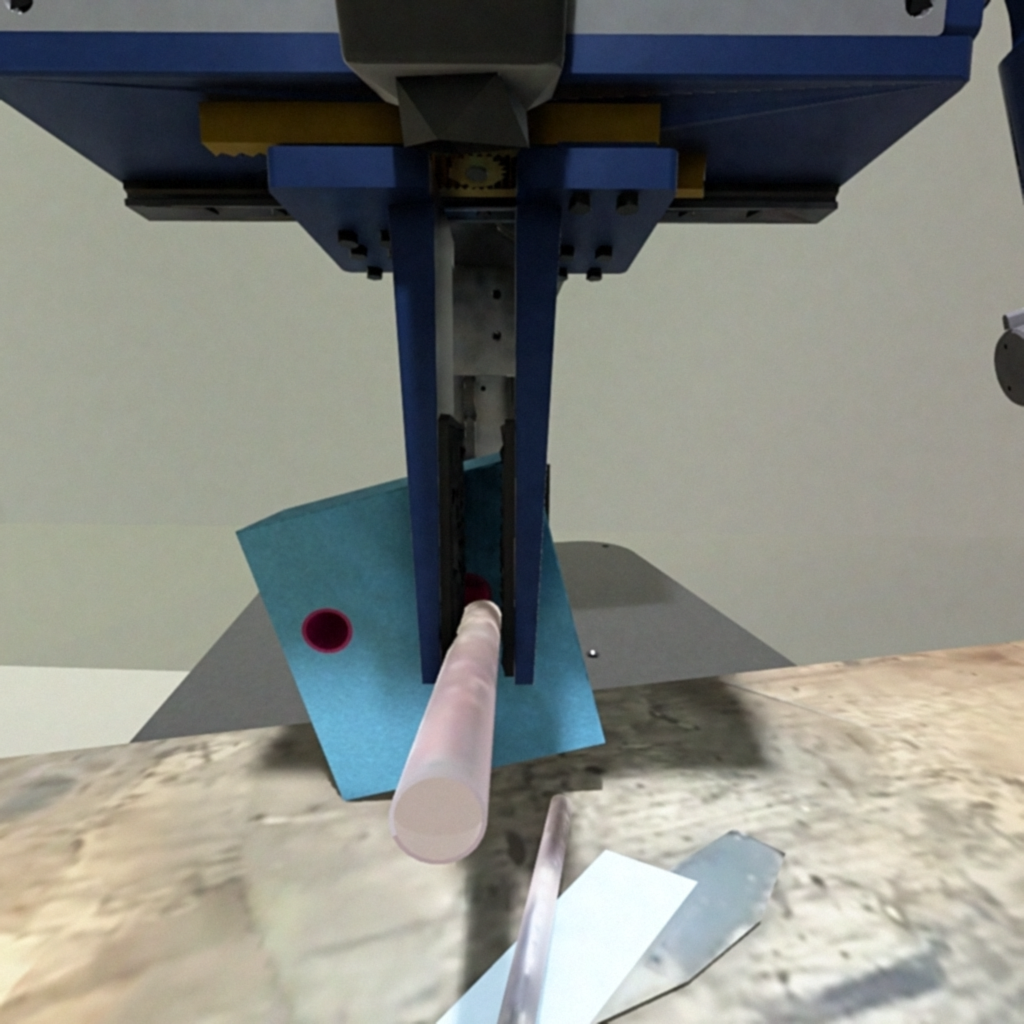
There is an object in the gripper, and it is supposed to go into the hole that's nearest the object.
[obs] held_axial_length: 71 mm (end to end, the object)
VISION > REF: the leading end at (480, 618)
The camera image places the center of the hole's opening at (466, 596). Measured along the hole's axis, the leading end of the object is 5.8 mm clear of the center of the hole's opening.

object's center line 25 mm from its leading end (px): (472, 655)
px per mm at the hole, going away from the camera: 3.6
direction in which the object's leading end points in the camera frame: [0.00, -0.07, 1.00]
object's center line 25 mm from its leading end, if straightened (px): (471, 672)
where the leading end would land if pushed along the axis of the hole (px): (482, 609)
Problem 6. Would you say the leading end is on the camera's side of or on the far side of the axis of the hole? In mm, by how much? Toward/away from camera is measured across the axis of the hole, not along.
2.6 mm to the far side
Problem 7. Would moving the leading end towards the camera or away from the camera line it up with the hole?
towards
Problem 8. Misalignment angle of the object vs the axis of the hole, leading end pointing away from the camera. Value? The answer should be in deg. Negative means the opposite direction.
8
